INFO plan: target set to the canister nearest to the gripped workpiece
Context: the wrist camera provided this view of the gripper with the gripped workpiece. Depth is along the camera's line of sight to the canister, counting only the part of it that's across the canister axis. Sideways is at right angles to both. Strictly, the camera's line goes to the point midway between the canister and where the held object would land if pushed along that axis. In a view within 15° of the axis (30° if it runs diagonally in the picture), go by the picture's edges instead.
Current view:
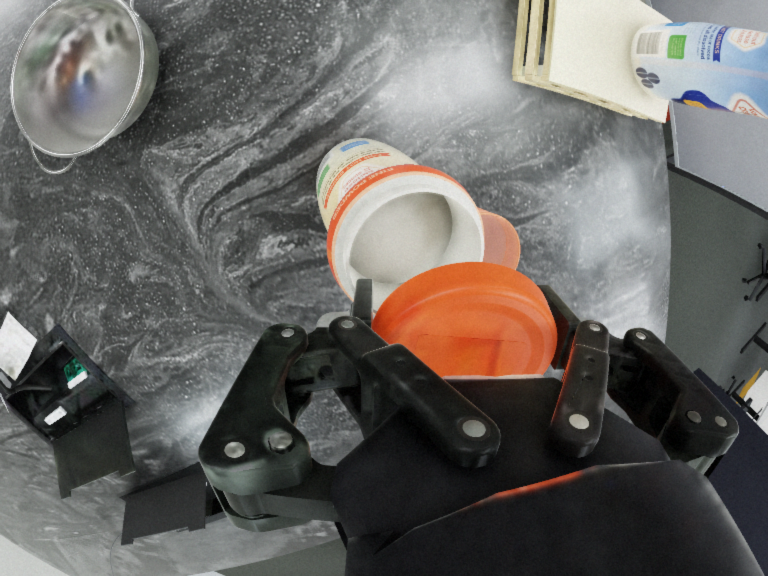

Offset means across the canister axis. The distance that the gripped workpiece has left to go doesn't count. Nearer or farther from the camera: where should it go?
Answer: nearer
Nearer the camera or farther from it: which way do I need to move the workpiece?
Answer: Nearer the camera.
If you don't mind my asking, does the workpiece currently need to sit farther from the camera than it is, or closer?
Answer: closer
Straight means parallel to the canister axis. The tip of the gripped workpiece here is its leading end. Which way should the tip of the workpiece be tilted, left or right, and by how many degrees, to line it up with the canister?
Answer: Left, 16 degrees
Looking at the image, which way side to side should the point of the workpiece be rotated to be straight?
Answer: Left
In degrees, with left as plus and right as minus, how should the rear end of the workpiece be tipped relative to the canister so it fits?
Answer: -16°
